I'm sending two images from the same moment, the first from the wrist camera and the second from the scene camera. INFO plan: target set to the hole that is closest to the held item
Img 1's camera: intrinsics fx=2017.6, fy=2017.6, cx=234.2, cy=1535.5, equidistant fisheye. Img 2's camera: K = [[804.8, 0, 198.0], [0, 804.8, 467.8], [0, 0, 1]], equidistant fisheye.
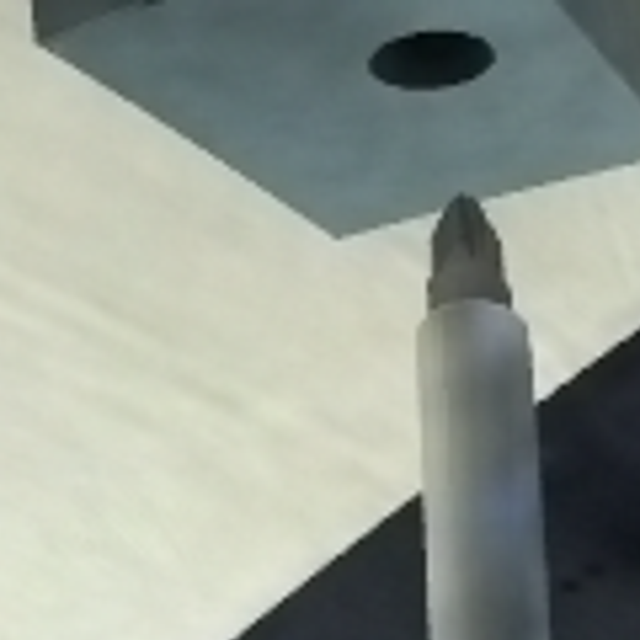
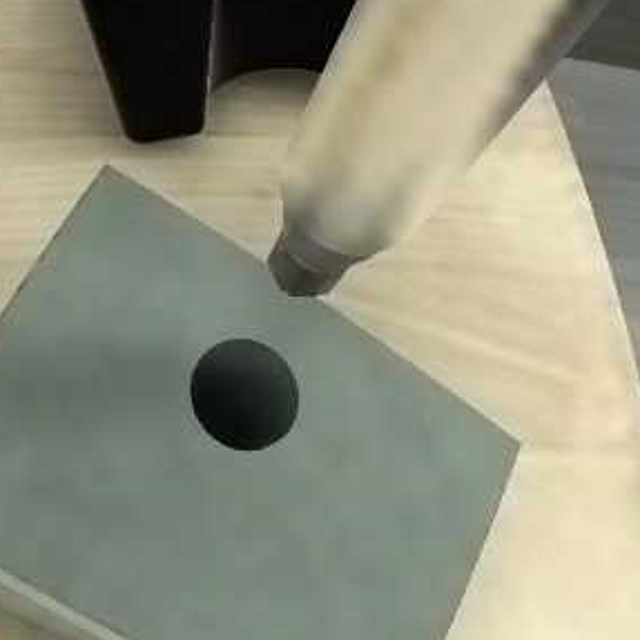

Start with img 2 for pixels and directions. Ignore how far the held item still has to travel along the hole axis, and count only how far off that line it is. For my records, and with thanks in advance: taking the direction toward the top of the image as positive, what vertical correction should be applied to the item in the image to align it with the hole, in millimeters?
-4.8 mm
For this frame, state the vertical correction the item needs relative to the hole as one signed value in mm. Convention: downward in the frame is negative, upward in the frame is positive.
-4.8 mm
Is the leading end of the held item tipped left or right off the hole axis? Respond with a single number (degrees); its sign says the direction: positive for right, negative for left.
8
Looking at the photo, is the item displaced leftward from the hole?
Yes
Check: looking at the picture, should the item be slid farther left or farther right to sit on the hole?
Farther right
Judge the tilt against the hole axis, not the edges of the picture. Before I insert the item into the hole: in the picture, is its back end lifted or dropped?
Lifted
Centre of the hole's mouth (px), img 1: (431, 60)
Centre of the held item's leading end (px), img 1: (463, 201)
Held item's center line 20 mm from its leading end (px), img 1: (475, 383)
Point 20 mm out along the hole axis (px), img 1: (457, 235)
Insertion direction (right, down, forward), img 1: [-0.10, -0.98, -0.19]
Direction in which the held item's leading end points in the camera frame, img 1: [-0.02, -1.00, -0.07]
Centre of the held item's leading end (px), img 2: (291, 283)
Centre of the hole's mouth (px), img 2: (245, 394)
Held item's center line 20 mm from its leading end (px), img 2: (379, 147)
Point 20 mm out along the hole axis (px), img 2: (331, 338)
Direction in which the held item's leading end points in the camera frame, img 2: [-0.17, 0.21, 0.96]
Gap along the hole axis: 19.0 mm
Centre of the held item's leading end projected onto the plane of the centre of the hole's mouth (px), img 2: (218, 347)
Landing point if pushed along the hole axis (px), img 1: (437, 32)
